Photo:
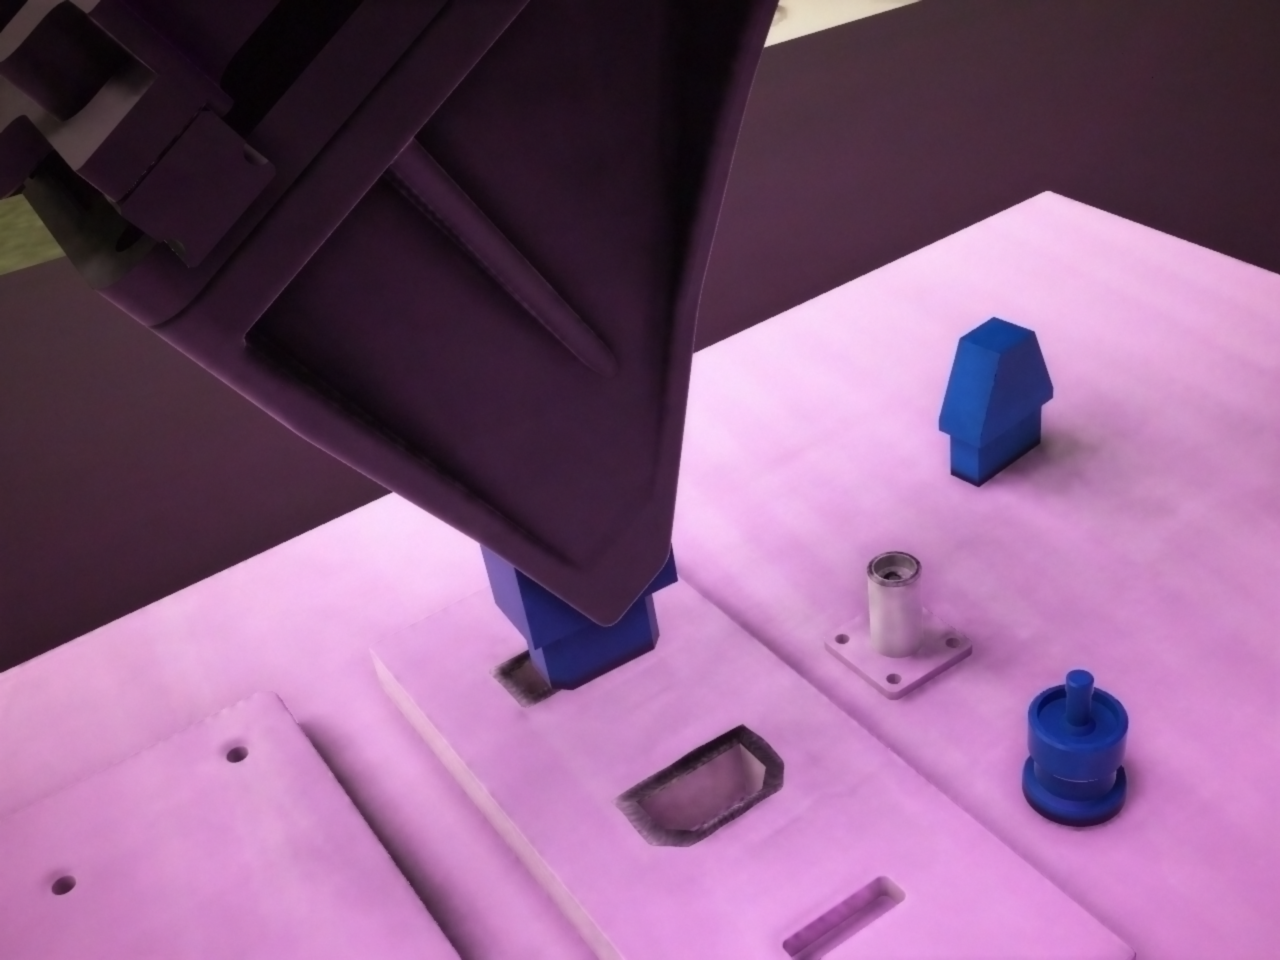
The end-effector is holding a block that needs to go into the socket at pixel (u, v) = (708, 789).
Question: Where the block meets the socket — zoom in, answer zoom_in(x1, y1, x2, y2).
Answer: zoom_in(430, 510, 840, 920)
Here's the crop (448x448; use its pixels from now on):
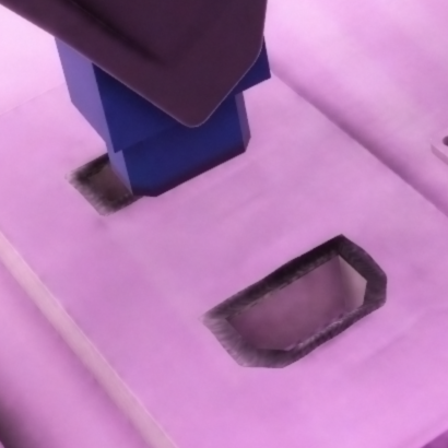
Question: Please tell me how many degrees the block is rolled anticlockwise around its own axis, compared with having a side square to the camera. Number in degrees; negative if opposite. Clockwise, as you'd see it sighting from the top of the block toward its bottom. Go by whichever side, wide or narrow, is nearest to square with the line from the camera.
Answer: 20
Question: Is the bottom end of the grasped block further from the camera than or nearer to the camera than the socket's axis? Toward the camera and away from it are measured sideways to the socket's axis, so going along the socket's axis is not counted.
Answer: further
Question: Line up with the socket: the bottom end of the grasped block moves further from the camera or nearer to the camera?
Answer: nearer
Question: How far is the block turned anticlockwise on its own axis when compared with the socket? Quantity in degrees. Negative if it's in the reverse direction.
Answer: -4
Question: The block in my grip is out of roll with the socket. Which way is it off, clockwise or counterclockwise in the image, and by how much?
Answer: Clockwise, by 4°.
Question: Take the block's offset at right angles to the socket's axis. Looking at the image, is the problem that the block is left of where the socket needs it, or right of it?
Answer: It's left of it.
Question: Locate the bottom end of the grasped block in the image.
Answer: (185, 157)
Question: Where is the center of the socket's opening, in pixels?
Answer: (304, 305)
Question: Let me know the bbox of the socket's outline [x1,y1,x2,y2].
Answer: [226, 255, 366, 349]
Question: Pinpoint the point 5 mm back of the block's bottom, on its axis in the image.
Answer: (178, 126)
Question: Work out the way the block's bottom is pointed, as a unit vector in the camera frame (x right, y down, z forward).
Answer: [0.15, 0.82, 0.56]
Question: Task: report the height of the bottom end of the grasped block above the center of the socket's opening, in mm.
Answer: 23.4 mm
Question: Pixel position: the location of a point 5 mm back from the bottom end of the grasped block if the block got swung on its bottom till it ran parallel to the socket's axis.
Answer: (179, 126)
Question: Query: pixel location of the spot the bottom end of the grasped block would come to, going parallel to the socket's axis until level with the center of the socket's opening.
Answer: (212, 290)
